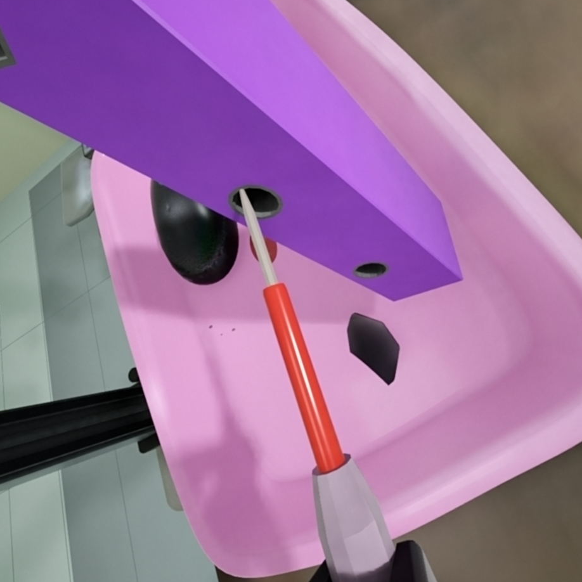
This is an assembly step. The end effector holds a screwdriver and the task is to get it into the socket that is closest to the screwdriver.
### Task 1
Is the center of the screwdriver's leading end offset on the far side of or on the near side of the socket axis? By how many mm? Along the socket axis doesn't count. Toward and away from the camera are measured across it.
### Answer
Near side, 5.1 mm

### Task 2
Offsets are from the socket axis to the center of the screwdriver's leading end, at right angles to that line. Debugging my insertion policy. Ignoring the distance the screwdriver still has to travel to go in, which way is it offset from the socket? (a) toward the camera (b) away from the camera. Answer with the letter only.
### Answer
a

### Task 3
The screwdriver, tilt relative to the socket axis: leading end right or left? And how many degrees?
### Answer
Left, 21 degrees

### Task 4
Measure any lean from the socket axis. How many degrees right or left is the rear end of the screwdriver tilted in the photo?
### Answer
21° right.

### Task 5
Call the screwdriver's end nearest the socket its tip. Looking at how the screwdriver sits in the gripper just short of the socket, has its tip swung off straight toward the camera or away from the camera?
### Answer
Its tip has swung 9° toward the camera.

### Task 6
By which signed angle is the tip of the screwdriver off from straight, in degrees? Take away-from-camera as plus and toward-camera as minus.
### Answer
-9°

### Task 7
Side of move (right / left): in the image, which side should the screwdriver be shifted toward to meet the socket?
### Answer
Right

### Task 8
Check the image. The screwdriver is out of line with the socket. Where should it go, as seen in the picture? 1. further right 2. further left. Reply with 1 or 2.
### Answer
1
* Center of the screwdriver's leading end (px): (241, 190)
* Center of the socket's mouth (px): (255, 203)
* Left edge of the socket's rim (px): (232, 200)
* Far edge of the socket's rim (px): (254, 217)
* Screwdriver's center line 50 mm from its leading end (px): (323, 439)
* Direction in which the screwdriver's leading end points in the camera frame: [-0.34, -0.91, 0.25]
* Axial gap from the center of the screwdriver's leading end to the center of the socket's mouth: 1.1 mm
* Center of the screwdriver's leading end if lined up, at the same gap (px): (255, 207)
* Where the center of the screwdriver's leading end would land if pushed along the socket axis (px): (242, 186)
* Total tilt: 22 degrees
